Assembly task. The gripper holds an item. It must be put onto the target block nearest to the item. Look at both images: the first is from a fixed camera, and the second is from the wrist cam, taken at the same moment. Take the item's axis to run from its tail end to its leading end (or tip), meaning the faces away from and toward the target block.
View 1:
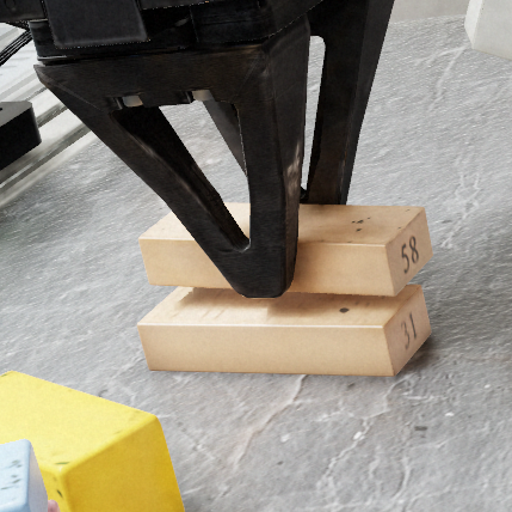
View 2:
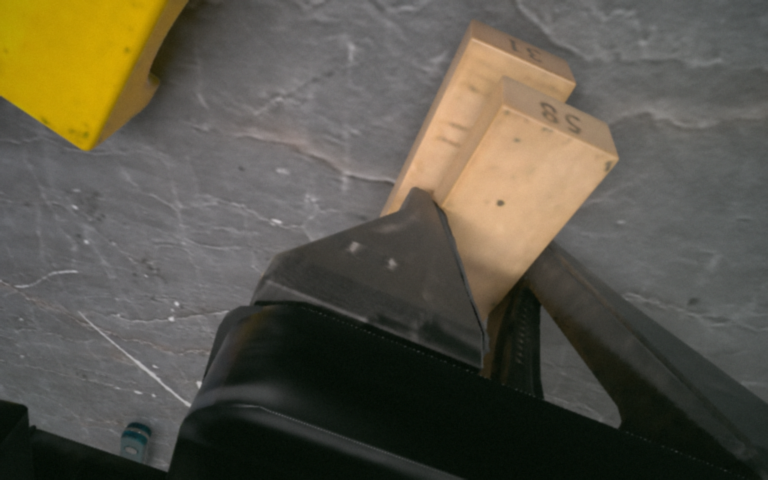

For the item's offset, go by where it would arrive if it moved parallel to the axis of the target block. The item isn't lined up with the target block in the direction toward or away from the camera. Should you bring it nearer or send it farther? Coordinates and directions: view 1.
Nearer
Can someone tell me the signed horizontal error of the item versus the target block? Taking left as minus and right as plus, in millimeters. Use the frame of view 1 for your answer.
+5.4 mm
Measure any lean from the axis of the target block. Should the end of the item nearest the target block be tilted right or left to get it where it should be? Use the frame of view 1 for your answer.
right
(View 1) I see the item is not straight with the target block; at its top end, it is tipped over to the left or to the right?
It is tipped to the right.
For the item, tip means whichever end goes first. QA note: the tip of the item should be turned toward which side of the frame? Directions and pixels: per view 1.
Right
